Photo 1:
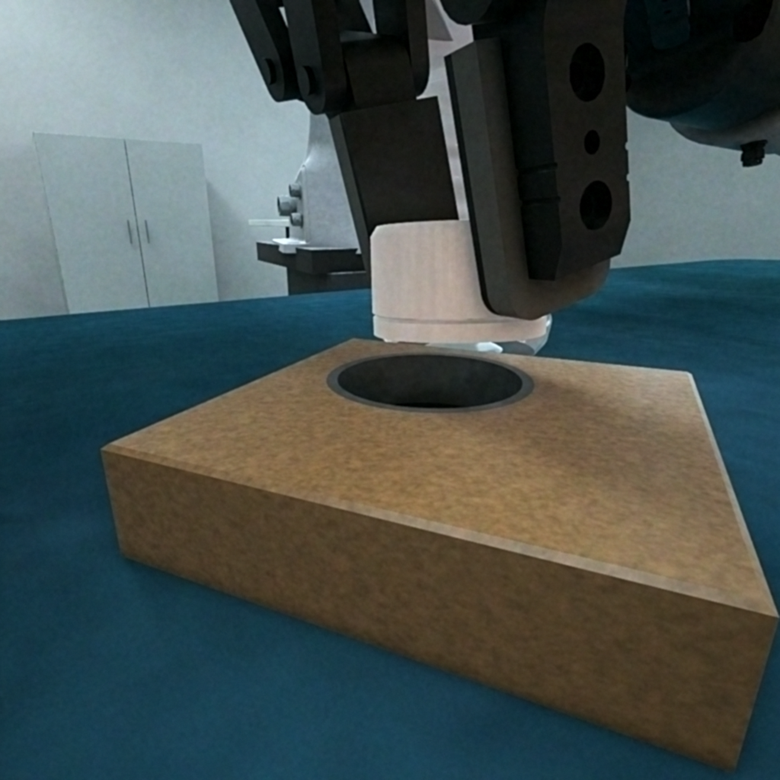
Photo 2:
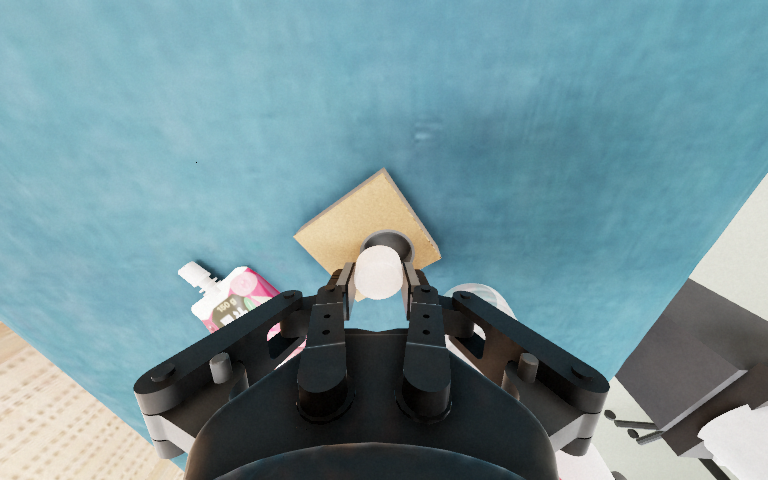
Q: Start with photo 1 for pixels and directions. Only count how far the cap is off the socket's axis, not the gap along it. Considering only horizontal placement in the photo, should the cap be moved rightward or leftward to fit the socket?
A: It should be moved leftward.

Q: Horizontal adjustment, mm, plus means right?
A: -5.6 mm

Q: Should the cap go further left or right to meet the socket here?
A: left

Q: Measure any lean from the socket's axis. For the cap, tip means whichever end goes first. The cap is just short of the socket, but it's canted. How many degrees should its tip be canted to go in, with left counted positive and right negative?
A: +2°

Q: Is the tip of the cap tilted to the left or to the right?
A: The tip is tilted to the right.

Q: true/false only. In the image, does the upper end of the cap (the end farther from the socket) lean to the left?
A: true

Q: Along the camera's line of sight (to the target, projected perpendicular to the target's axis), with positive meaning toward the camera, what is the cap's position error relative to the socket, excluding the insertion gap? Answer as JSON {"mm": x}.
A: {"mm": 3.2}

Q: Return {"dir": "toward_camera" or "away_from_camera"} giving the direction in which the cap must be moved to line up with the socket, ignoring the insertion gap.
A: {"dir": "away_from_camera"}

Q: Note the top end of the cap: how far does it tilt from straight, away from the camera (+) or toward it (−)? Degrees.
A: 3°
